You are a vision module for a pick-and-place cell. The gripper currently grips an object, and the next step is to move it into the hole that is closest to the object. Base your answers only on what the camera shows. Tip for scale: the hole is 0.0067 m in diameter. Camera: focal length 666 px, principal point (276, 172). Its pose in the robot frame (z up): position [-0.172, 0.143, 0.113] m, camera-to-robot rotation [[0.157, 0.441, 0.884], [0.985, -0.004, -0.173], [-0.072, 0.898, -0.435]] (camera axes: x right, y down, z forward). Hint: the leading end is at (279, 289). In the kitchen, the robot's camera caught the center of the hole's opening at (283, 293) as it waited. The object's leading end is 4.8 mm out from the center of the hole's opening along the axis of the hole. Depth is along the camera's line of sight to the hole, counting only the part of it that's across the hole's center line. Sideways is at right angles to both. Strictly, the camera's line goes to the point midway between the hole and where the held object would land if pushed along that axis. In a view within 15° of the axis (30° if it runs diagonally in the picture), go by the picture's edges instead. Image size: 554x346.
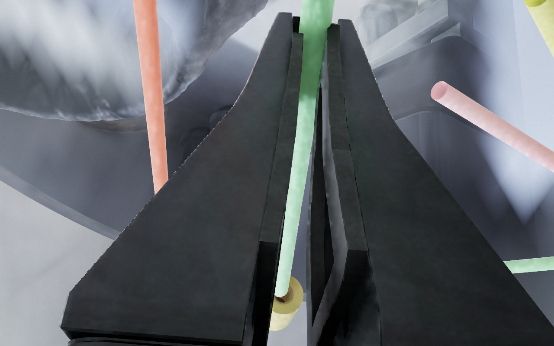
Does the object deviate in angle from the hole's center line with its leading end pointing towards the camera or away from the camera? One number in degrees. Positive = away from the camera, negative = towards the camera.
-4
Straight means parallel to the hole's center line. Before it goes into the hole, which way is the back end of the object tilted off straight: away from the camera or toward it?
The back end is tilted 4° away from the camera.
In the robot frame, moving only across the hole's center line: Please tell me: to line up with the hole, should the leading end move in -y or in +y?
+y
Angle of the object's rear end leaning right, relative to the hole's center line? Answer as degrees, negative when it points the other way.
-7
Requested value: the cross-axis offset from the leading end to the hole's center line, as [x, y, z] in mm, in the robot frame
[0.5, 1.8, 0.3]
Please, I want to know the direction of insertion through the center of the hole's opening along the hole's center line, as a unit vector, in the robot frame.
[0.96, -0.28, 0.00]
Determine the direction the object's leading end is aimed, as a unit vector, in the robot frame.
[0.97, -0.20, 0.11]
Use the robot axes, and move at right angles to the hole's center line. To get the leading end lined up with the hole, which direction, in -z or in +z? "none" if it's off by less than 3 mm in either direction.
none
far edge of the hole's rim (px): (286, 285)
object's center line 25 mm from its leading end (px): (283, 260)
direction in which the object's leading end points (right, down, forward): [-0.05, 0.53, 0.85]
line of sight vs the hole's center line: 17°
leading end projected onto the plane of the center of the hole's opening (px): (278, 292)
